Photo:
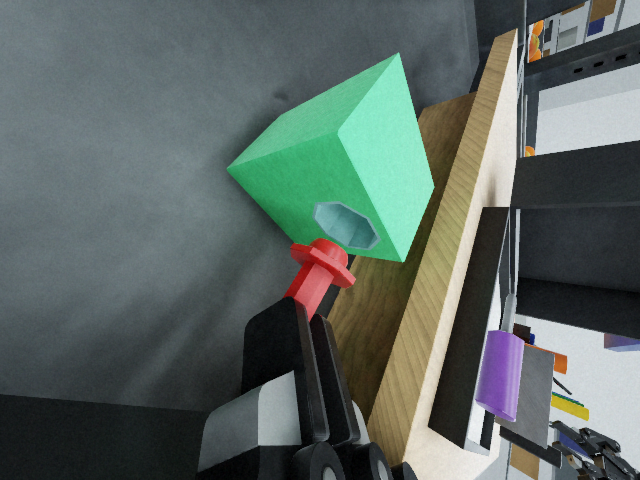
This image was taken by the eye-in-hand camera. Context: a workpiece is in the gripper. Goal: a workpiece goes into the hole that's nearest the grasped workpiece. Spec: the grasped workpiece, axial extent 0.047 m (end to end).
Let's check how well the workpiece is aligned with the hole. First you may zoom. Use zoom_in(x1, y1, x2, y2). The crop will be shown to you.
zoom_in(220, 110, 420, 310)
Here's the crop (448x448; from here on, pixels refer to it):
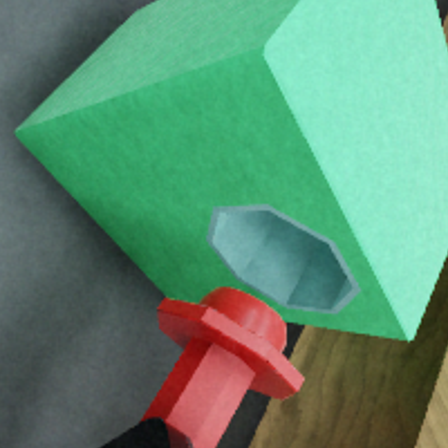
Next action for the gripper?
Swing the workpiece's tail end 4° nearer to the camera, pivoting on its leading end. Shift the workpiece 2.8 mm further from the camera. Then push it straight in.
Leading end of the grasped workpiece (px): [250, 310]
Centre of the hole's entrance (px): [277, 263]
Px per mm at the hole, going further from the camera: 2.4
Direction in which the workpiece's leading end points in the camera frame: [0.49, -0.80, 0.34]
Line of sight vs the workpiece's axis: 71°
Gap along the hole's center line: 13.5 mm
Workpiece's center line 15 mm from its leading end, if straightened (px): [210, 377]
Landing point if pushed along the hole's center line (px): [281, 257]
